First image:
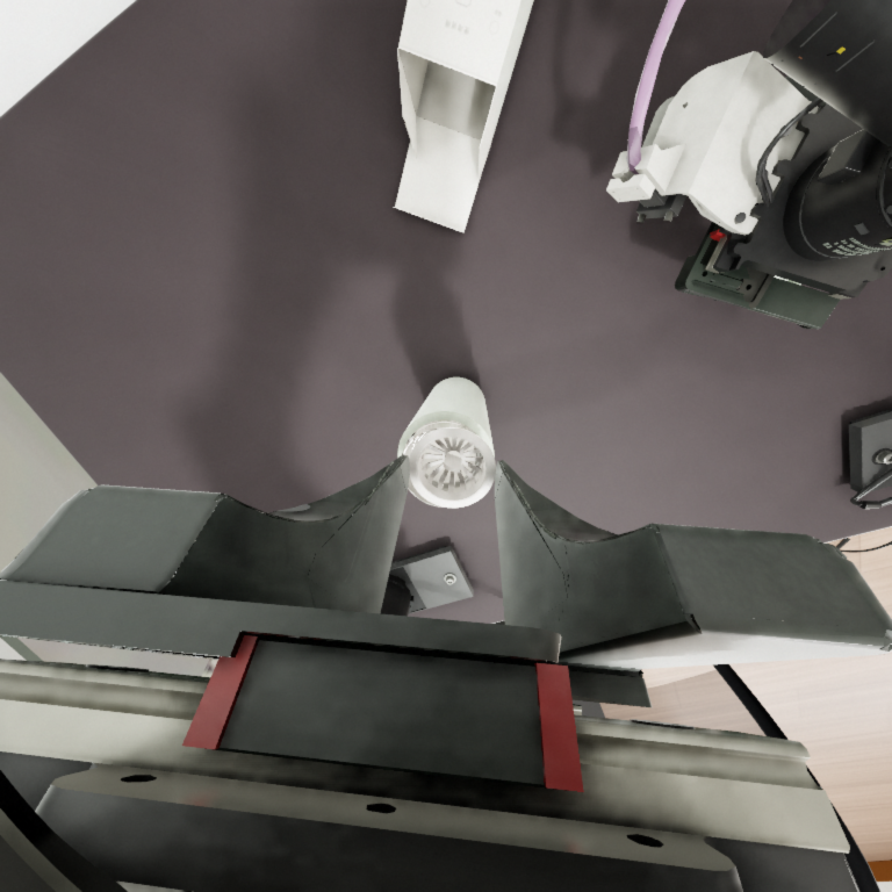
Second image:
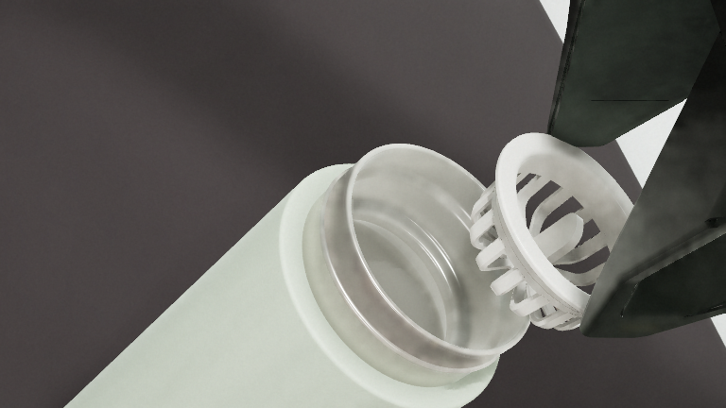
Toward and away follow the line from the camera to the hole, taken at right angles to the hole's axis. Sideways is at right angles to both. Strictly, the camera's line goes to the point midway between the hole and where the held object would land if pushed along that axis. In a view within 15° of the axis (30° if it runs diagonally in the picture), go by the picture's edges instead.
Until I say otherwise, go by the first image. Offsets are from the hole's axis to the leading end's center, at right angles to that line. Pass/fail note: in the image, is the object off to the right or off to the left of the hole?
Off to the right
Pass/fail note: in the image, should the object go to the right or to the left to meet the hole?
To the left
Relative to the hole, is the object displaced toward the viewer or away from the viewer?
Toward the viewer
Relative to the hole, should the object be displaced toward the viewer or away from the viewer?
Away from the viewer
